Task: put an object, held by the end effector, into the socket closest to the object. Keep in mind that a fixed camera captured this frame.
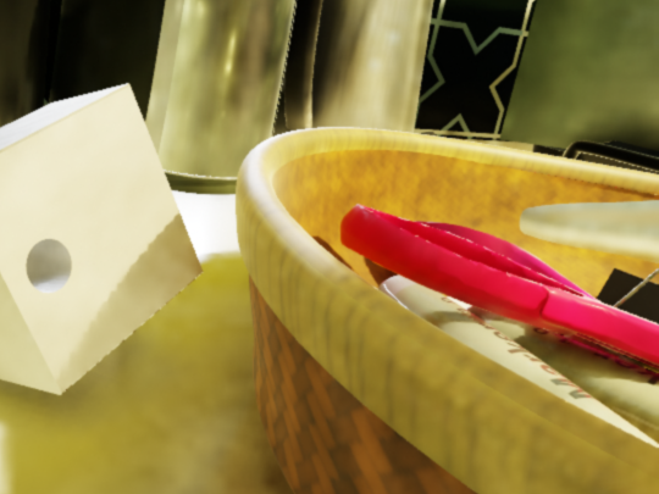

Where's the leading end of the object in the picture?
[523, 220]
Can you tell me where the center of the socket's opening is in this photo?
[49, 265]
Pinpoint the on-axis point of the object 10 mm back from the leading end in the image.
[624, 228]
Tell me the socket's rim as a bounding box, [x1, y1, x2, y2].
[26, 238, 71, 292]
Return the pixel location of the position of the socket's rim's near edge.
[25, 266]
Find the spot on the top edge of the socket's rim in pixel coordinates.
[49, 238]
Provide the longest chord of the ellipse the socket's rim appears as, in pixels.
54 px
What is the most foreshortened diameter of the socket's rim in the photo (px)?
45 px
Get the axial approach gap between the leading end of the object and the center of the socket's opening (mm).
95.2 mm
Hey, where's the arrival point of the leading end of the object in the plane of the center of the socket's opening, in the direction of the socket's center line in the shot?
[46, 231]
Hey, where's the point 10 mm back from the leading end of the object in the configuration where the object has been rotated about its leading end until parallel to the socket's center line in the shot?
[625, 218]
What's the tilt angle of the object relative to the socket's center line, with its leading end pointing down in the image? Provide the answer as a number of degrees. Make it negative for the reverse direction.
-6.0
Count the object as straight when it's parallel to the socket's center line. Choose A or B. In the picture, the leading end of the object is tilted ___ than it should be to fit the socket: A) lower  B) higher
B
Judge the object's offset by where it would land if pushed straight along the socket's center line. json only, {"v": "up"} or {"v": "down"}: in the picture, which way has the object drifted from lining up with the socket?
{"v": "up"}
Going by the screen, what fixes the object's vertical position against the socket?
Bring it lower
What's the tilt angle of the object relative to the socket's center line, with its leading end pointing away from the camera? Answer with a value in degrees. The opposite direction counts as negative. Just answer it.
+0.1
